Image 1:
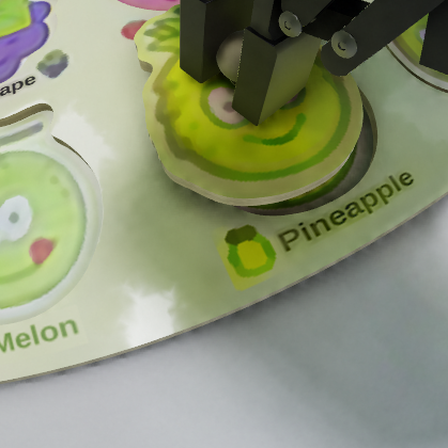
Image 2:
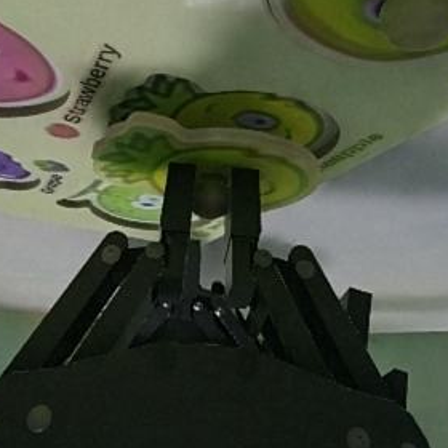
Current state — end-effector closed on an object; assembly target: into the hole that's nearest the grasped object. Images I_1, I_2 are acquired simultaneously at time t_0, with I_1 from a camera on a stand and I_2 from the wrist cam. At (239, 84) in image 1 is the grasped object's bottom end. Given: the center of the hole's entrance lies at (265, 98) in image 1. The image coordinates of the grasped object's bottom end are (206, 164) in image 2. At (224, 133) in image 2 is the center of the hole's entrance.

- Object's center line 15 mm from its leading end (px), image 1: (239, 39)
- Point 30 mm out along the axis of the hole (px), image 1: (273, 9)
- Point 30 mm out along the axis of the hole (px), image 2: (219, 238)
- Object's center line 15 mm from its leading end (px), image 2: (203, 214)
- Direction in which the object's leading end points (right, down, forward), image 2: [0.06, -0.89, 0.46]
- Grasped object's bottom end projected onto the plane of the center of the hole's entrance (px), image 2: (208, 141)
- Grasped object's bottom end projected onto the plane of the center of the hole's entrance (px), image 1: (238, 101)

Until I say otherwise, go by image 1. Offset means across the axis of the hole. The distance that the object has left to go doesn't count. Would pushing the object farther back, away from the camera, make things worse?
No

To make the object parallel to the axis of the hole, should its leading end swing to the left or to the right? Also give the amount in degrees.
0.0 degrees
